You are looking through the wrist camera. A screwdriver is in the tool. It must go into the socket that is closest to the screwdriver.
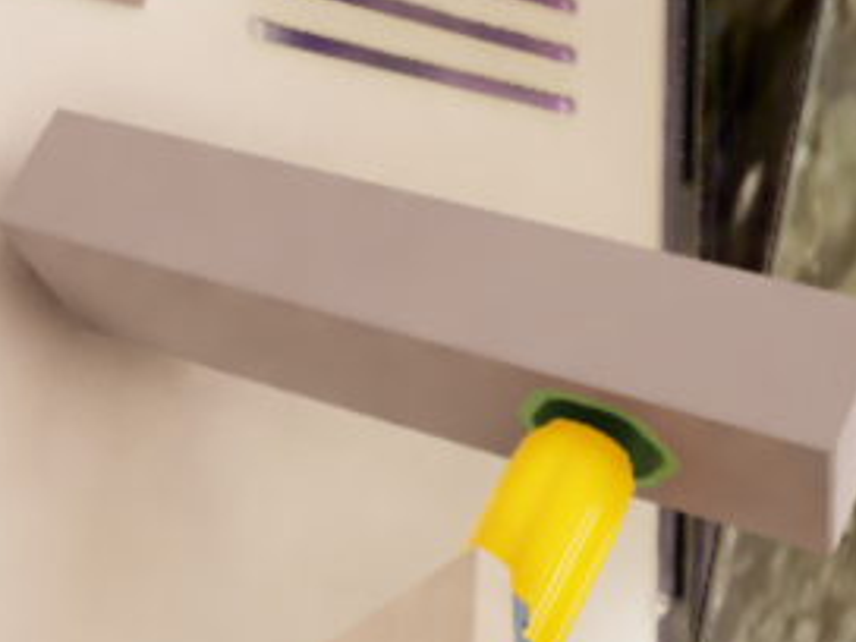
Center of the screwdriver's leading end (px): (591, 440)
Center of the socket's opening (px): (597, 440)
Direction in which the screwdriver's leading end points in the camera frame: [0.45, -0.87, 0.19]
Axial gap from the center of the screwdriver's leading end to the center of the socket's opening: 0 mm
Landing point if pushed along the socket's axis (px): (592, 437)

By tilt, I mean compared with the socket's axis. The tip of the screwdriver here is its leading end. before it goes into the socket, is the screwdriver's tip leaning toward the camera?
yes

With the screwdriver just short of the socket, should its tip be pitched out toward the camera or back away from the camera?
Back away from the camera

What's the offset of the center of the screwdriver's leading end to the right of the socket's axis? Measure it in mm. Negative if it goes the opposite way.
-1
